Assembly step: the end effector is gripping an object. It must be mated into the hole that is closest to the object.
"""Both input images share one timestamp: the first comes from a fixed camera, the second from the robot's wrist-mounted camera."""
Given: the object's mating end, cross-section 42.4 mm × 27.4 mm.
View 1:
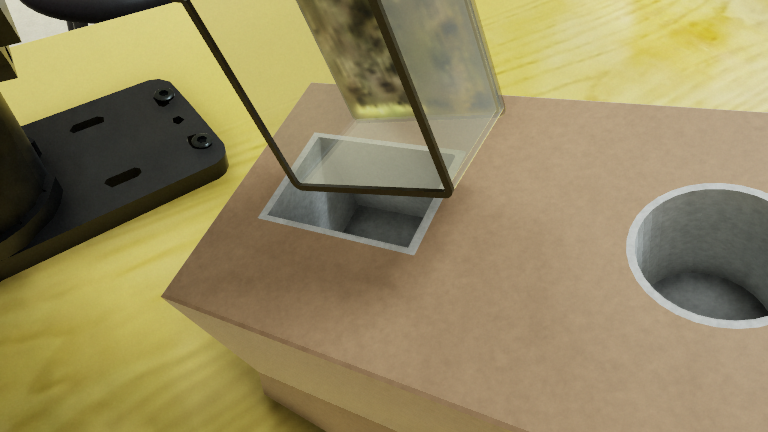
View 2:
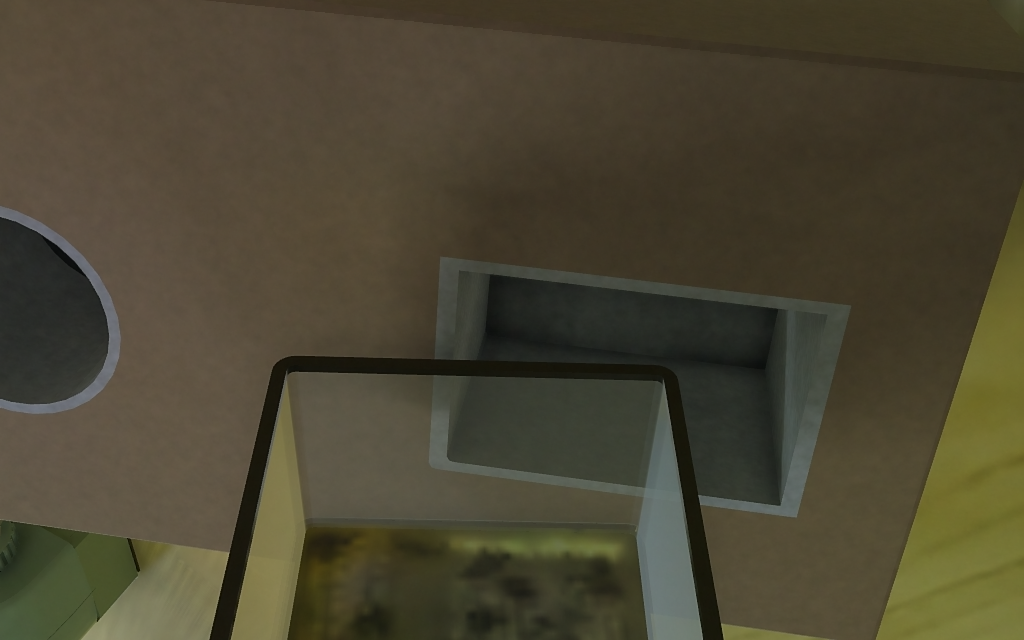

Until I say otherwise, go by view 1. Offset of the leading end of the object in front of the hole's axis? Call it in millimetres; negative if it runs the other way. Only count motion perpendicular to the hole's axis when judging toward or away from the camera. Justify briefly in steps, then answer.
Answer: View 1: leading end at (399, 155), hole at (358, 185)
View 2: leading end at (471, 446), hole at (624, 392)
Let g be the gap along the axis, d the offset away from view 1's camera, and s the offset to the right in view 1
s ≈ 11.9 mm
In view 1 it looks 1.4 mm out along the axis: 0.72 g + 0.69 d - 0.04 s = 1.4
In view 2 it looks -16.6 mm across the axis (right is positive): 0.7 d - 0.72 s = -16.6
Solving: g = 13.6 mm, d = -11.5 mm
Answer: 11.5
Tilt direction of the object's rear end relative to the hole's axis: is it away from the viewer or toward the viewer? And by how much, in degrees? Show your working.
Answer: Leading end at (399, 155)
30 mm back along its center line: (343, 30)
If it were straight, that would be at (349, 44)
The difference has a component of 19.2 px away from the viewer
At about 2.86 px/mm, that's 19.2 / 2.86 = 6.7 mm
Its rear end leans asin(6.7 / 30) = 13° that way, so its leading end points toward the viewer
Answer: Away, 13°
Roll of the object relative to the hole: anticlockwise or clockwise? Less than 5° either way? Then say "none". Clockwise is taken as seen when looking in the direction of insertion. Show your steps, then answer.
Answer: Across its leading end, its midline runs from (329, 155) to (484, 155)
Matched to the hole, that would run from (330, 154) to (484, 156)
So it's rolled about 1° anticlockwise
Answer: none
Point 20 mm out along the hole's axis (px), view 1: (327, 130)
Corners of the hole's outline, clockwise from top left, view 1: (318, 136), (455, 154), (409, 248), (267, 215)
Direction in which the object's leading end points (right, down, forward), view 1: [0.37, 0.73, 0.58]
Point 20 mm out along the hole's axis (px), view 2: (615, 496)
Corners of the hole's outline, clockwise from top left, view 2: (455, 269), (827, 314), (781, 506), (447, 461)
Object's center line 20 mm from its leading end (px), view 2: (467, 594)
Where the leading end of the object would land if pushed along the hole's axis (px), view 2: (489, 380)
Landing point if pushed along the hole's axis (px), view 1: (416, 193)
